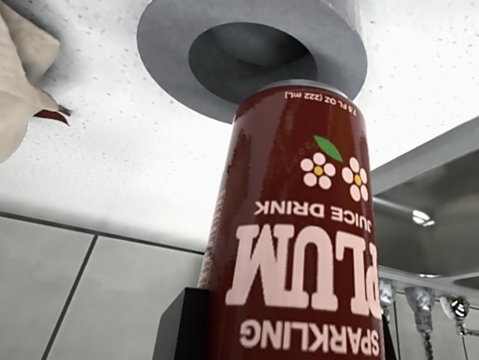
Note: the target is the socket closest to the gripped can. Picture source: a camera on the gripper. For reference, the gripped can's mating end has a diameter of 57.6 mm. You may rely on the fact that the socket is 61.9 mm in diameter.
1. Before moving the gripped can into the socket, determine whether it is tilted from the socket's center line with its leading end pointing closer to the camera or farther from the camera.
closer
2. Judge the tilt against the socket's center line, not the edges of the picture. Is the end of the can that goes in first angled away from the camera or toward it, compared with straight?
toward
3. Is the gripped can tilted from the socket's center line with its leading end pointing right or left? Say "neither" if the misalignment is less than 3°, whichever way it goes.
neither
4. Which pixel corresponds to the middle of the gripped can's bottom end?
(301, 109)
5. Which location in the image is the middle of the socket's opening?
(253, 71)
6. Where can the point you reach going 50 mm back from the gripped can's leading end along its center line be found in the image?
(293, 228)
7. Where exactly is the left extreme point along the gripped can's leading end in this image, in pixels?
(249, 103)
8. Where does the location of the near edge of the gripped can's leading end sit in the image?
(309, 78)
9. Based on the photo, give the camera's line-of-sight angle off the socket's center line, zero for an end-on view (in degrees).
50°
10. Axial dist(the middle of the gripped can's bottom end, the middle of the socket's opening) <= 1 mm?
no
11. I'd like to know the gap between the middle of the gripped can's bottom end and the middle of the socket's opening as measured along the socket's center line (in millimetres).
18.0 mm
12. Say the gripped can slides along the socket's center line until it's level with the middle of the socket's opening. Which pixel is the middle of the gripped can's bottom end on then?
(303, 79)
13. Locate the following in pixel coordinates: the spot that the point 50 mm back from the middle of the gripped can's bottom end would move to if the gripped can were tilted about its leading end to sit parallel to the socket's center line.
(292, 226)
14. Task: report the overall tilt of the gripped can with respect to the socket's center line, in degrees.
2°
